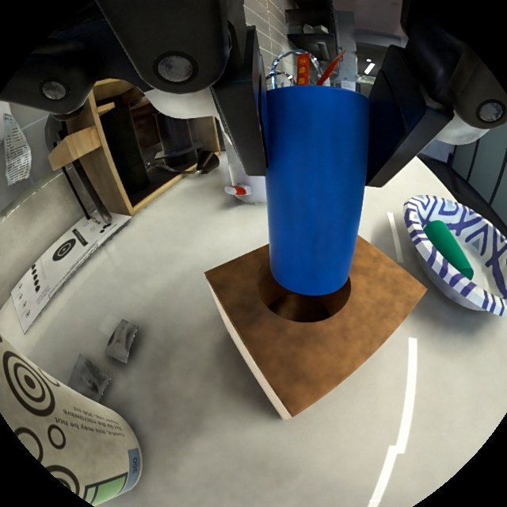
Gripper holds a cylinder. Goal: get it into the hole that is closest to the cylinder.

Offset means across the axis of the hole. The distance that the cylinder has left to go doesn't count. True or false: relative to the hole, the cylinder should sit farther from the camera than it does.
False
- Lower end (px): (309, 268)
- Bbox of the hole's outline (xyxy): [256, 247, 350, 322]
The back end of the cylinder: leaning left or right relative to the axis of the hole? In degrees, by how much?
1° left
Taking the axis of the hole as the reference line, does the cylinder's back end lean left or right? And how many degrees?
1° left
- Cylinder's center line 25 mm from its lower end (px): (315, 206)
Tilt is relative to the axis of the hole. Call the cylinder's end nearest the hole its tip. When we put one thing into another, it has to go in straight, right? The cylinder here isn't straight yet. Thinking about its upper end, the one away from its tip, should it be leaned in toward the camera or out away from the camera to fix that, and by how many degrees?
In toward the camera, 9 degrees.
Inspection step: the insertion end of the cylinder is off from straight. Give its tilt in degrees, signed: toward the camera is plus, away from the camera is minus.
9°
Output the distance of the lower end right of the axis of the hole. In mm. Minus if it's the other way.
1
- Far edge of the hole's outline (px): (308, 247)
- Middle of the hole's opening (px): (304, 279)
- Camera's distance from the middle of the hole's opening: 7.9 cm
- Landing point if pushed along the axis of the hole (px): (308, 272)
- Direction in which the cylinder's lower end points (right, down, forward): [0.07, 0.83, 0.56]
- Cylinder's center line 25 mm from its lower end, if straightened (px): (316, 211)
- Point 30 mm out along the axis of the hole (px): (312, 210)
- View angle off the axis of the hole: 40°
